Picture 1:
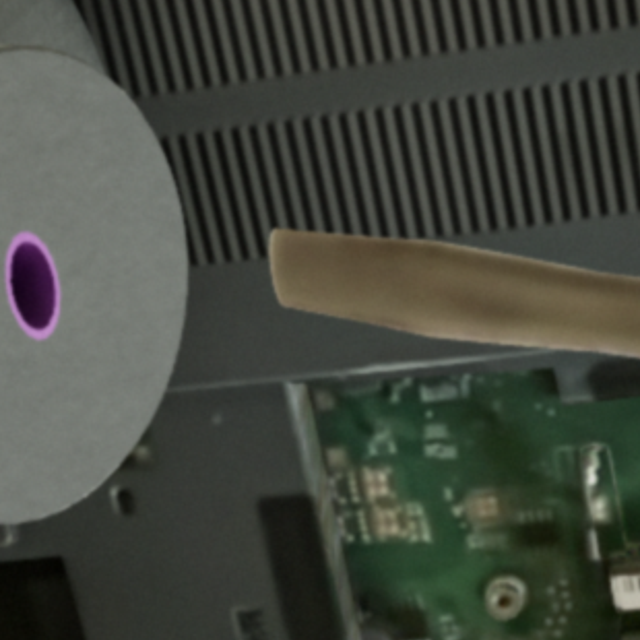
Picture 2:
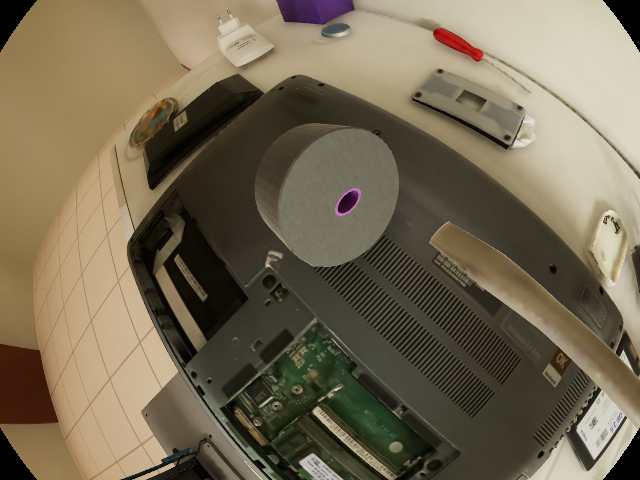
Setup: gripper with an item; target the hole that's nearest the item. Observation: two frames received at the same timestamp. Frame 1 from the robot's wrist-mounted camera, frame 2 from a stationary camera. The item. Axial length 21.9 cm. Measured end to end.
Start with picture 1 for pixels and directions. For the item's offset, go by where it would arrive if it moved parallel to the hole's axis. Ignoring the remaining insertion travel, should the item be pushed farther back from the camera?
Yes.

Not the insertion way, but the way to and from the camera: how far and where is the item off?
2.4 mm too close to the camera

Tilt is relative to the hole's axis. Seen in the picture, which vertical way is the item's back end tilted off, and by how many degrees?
Down, 3°

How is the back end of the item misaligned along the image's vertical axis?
Tilted down

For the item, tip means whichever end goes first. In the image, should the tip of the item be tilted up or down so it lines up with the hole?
down

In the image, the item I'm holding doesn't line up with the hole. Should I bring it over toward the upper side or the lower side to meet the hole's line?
lower

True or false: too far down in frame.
False

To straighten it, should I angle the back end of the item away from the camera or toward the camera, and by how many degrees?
Toward the camera, 4 degrees

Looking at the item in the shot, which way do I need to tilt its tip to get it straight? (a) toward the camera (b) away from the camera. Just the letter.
b

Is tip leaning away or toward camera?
toward
